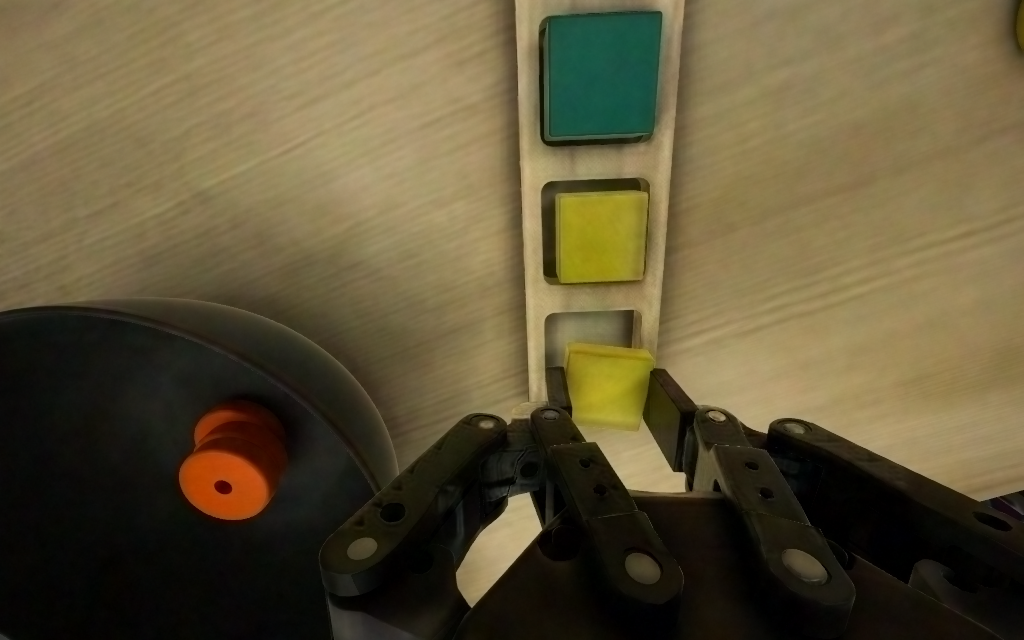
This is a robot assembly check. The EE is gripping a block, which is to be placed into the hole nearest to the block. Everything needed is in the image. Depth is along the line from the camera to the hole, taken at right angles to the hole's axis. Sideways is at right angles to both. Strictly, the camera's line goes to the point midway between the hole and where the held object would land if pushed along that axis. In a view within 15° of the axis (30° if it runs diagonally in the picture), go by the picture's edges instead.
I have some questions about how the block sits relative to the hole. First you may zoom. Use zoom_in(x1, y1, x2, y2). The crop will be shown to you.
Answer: zoom_in(510, 250, 750, 490)
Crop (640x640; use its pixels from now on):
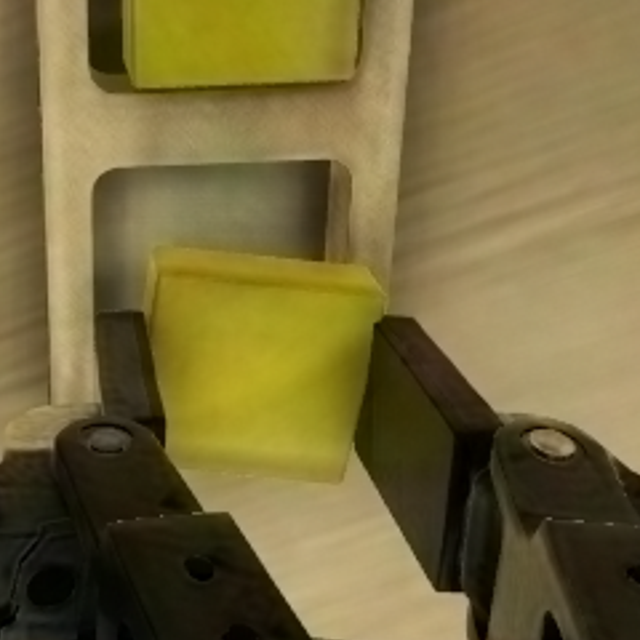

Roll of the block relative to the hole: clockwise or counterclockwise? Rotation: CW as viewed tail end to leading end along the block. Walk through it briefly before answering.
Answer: Across its leading end, its midline runs from [136, 337] to [347, 358]
Matched to the hole, that would run from [135, 350] to [349, 345]
So it's rolled about 8° clockwise
=> clockwise

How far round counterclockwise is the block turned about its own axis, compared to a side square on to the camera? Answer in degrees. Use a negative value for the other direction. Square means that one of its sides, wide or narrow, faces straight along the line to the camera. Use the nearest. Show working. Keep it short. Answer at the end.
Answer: Across its leading end, its midline runs from [136, 337] to [347, 358]
Square to the camera, that would run from [140, 378] to [346, 316]
So it's rolled about 26° clockwise
=> -26

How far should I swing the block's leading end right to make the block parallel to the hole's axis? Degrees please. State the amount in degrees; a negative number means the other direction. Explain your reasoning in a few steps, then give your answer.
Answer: Leading end at [241, 348]
10 mm back along its center line: [253, 381]
If it were straight, that would be at [255, 380]
The difference has a component of 1.9 px left
At about 6.96 px/mm, that's 1.9 / 6.96 = 0.3 mm
Its tail end leans asin(0.3 / 10) = 2° that way, so its leading end points right
=> -2

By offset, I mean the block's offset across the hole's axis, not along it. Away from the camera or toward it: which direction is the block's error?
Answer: Away from the camera.

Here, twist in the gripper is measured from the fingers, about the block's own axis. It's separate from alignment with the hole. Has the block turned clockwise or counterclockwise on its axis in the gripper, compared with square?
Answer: clockwise
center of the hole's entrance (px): [218, 281]
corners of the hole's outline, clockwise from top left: [90, 168], [353, 158], [338, 387], [94, 396]
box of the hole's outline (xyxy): [90, 158, 353, 396]
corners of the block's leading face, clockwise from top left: [151, 241], [369, 264], [326, 447], [122, 426]
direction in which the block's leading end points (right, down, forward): [0.03, -0.35, 0.94]
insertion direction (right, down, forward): [0.01, -0.34, 0.94]
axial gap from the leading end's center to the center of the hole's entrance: 7.0 mm
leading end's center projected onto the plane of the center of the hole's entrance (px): [233, 327]
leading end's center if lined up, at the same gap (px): [226, 301]
